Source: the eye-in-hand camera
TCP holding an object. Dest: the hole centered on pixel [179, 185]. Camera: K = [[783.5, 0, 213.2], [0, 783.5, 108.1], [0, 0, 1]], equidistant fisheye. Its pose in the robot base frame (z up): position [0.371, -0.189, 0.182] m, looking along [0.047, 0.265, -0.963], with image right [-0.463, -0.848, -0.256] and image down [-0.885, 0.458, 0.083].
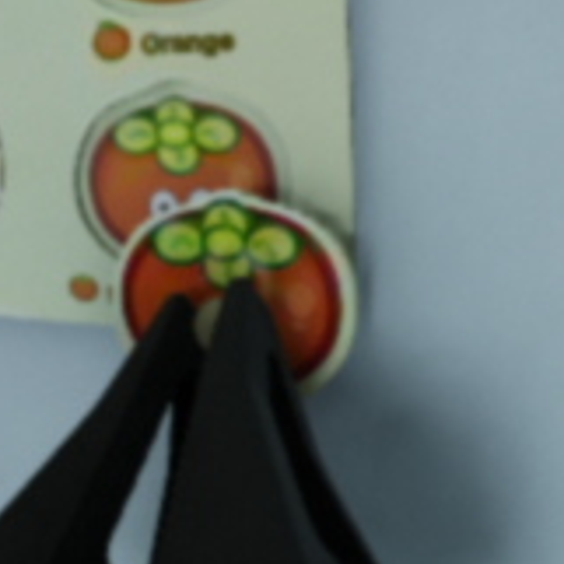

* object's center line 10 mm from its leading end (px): (216, 311)
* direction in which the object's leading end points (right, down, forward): [0.33, 0.03, 0.94]
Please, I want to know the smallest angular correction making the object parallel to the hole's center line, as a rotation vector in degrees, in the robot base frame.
[1, -8, 0]
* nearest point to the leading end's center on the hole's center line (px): (149, 203)
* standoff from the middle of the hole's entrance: 21 mm
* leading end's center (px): (232, 301)
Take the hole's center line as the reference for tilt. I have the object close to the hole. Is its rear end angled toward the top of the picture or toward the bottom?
Top
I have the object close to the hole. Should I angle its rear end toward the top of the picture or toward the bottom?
Bottom
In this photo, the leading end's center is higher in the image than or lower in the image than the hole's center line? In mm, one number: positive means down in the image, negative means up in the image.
20
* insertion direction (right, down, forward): [0.26, -0.08, 0.96]
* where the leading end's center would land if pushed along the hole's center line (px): (253, 273)
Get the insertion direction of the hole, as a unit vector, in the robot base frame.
[0.00, 0.00, -1.00]
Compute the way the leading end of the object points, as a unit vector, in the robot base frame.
[-0.13, -0.02, -0.99]
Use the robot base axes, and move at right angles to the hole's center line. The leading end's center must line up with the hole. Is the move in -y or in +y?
+y
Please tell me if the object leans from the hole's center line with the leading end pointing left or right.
right
